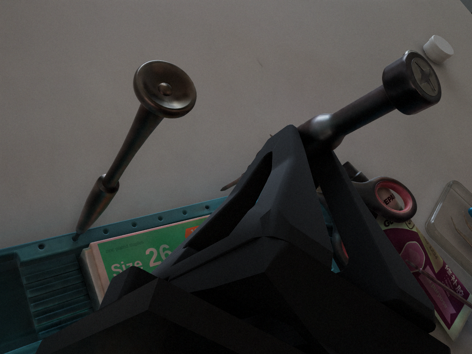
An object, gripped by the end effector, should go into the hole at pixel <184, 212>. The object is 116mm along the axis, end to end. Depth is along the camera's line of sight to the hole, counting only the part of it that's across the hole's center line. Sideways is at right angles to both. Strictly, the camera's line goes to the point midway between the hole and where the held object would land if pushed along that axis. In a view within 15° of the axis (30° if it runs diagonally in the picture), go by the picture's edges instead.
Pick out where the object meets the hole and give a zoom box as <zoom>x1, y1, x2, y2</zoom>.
<zoom>160, 140, 260, 240</zoom>
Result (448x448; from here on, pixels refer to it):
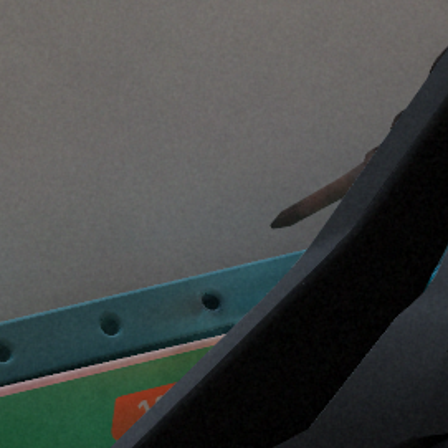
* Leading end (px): [272, 226]
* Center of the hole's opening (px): [110, 325]
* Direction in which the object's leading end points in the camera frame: [-0.56, 0.32, 0.76]
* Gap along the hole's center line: 31 mm
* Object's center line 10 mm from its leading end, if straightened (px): [309, 181]
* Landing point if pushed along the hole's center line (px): [172, 345]

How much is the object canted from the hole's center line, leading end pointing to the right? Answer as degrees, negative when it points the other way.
-13

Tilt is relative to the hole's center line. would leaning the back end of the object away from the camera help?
yes

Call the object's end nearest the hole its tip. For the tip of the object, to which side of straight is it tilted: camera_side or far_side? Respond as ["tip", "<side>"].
["tip", "far_side"]
